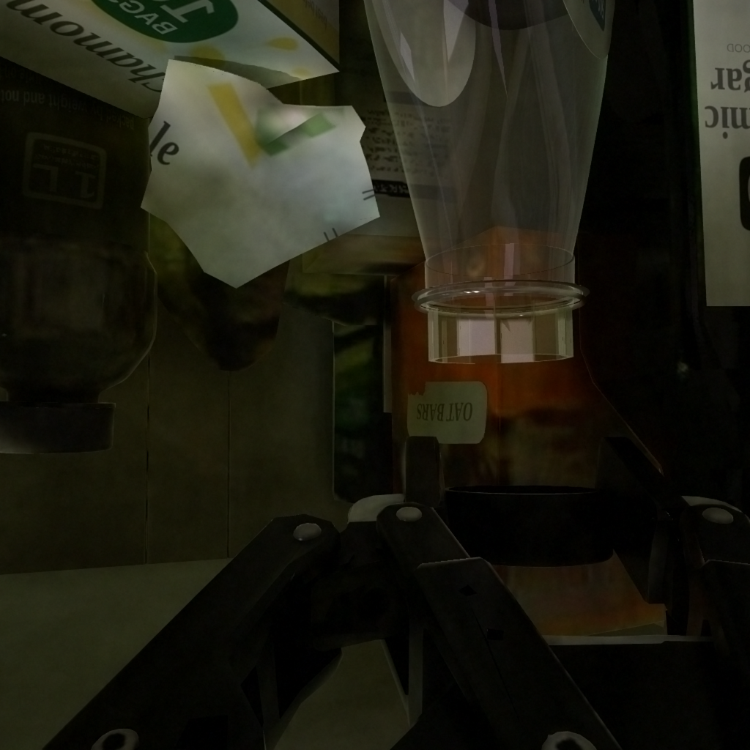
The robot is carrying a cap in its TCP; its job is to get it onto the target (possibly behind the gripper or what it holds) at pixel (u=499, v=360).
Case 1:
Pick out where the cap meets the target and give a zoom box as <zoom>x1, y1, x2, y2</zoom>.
<zoom>360, 280, 690, 610</zoom>
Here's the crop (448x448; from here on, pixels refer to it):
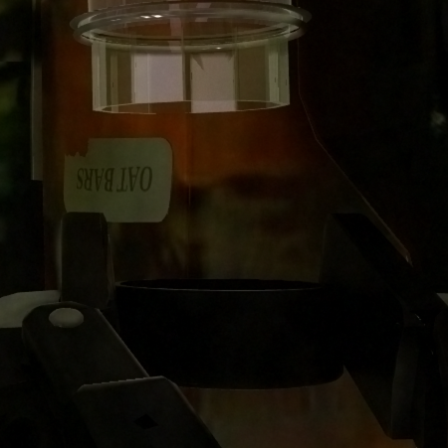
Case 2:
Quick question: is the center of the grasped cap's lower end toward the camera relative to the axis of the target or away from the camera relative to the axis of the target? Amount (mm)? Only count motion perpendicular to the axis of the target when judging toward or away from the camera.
Unclear from this view: somewhere between 0.0 mm and 10.0 mm away. I'd look again from closer, or from another side.
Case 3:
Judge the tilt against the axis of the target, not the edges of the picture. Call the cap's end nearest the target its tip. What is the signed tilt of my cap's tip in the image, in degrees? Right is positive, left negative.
-1.5°
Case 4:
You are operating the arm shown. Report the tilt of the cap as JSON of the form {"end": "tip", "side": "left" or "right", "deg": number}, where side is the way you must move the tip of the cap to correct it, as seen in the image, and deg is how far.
{"end": "tip", "side": "right", "deg": 1.5}
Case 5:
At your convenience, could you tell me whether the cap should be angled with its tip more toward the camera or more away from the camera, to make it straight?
Toward
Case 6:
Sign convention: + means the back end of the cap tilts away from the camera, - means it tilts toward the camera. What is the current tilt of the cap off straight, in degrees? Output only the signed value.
-3.1
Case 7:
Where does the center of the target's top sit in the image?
[188, 108]
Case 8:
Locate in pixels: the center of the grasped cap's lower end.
[219, 282]
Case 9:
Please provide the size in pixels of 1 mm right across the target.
5.9
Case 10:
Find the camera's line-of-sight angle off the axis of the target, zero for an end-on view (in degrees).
86.0°
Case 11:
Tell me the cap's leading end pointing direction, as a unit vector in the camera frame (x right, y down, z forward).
[-0.02, -0.99, 0.11]
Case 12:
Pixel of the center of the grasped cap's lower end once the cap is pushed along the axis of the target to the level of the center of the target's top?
[217, 109]
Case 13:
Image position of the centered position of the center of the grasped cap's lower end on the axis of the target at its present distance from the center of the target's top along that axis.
[190, 284]
